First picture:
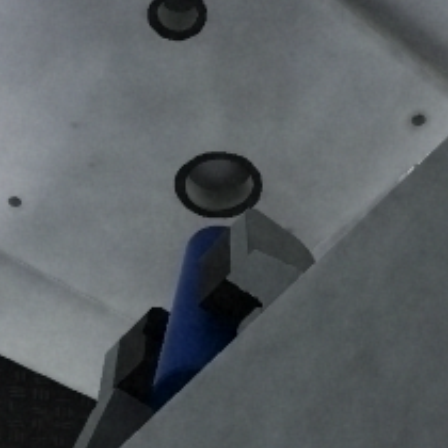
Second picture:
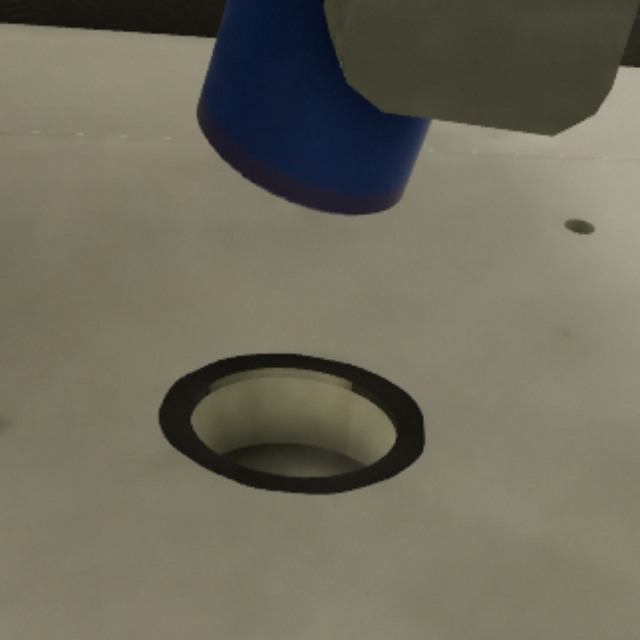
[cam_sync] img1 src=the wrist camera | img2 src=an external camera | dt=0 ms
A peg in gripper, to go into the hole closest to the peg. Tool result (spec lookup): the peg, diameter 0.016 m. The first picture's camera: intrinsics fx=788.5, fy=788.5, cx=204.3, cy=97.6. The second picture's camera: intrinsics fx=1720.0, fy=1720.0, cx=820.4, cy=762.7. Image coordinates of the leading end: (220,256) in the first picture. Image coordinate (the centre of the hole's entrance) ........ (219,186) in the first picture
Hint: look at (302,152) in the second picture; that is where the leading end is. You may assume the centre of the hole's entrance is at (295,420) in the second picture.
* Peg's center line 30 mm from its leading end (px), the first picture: (207,337)
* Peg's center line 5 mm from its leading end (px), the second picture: (321,96)
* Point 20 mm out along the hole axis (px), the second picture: (302,202)
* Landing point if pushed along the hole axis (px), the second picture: (294,420)
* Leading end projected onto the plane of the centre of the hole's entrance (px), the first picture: (219,186)
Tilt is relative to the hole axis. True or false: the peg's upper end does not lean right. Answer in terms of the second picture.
false
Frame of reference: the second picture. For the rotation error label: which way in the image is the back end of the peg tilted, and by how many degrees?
Right, 14.4°
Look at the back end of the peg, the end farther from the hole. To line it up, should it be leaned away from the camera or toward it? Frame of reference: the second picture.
Away
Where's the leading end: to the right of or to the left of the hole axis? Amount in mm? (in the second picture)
0 mm
